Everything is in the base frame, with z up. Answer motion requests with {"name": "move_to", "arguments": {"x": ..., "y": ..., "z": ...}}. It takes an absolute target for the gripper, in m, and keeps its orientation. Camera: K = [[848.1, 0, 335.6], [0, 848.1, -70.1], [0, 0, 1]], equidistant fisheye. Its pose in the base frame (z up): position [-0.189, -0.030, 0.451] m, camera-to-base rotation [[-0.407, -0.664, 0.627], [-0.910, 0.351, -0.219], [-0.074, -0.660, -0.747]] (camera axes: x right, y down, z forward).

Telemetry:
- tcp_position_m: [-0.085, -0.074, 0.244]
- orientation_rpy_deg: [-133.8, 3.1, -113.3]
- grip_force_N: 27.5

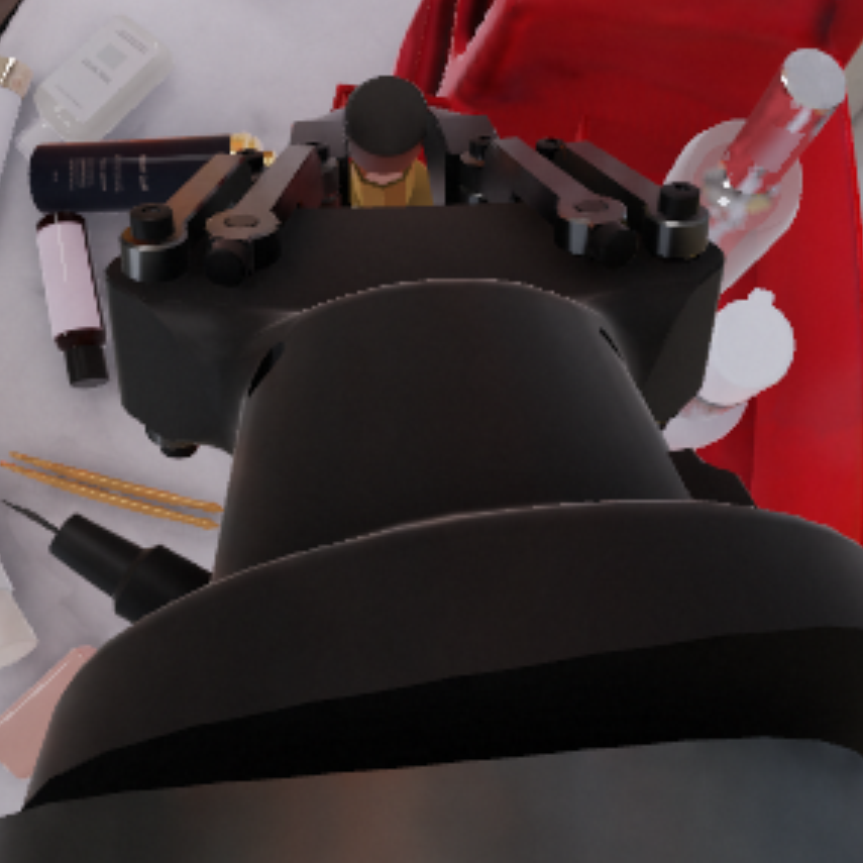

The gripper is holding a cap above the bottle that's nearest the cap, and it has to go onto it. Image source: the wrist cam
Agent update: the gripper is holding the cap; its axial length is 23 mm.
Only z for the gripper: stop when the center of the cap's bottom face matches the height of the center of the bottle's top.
{"name": "move_to", "arguments": {"x": -0.085, "y": -0.074, "z": 0.240}}

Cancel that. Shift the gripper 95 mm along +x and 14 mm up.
{"name": "move_to", "arguments": {"x": 0.010, "y": -0.074, "z": 0.258}}
